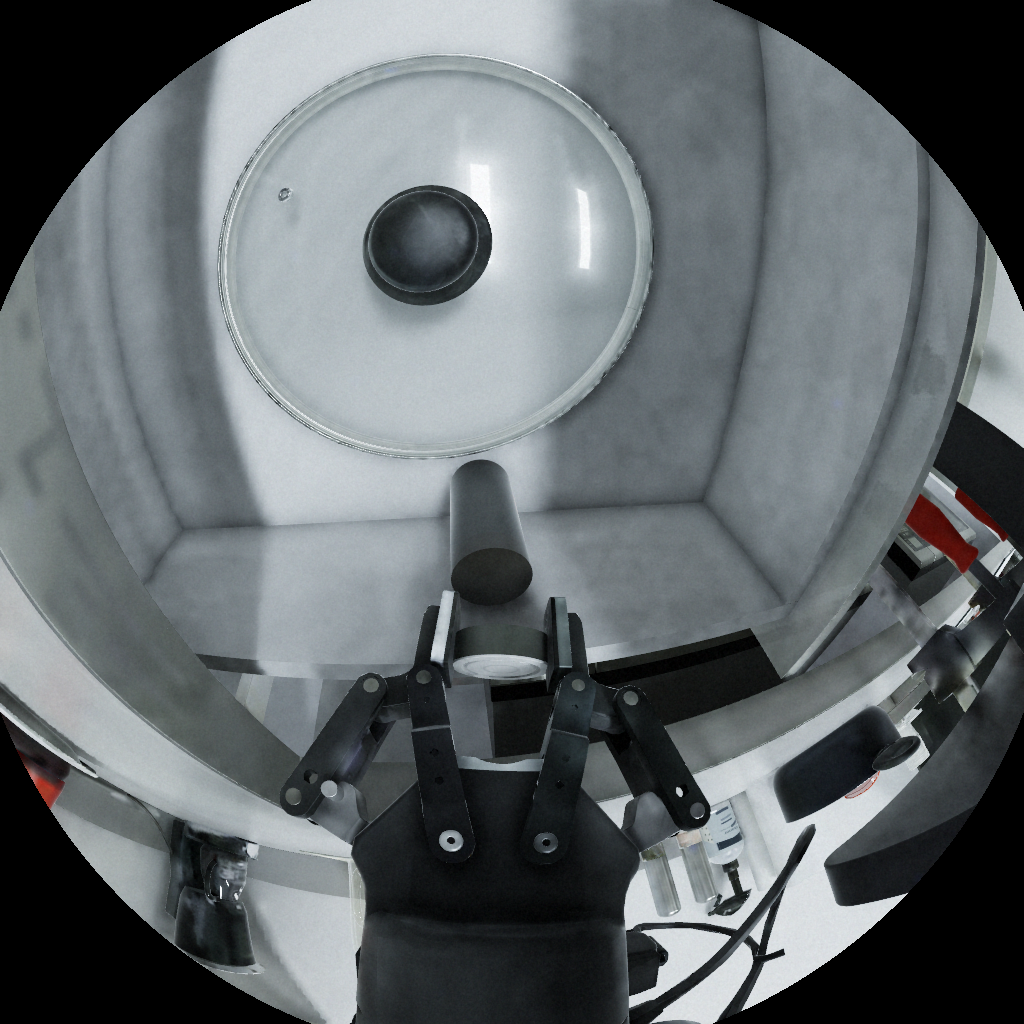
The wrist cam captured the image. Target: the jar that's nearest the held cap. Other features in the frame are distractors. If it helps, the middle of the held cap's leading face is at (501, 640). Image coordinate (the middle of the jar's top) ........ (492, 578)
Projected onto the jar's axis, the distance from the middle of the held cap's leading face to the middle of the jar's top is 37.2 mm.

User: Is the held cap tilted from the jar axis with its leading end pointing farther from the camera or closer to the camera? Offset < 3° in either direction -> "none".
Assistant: closer
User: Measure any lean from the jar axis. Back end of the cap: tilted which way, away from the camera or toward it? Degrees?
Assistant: Away from the camera, 16.6°
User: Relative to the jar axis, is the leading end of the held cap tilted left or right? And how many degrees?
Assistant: right, 9.7°
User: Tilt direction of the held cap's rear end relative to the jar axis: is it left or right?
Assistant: left
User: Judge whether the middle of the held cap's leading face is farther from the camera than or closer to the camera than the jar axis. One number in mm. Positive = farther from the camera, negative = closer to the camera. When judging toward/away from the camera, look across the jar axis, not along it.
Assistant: 0.0
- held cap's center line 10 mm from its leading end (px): (501, 663)
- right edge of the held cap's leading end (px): (550, 640)
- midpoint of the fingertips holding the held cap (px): (503, 602)
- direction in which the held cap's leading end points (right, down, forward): [0.02, -0.80, 0.61]
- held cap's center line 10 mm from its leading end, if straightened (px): (504, 660)
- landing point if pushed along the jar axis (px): (492, 578)
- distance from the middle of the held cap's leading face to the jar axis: 0.4 mm
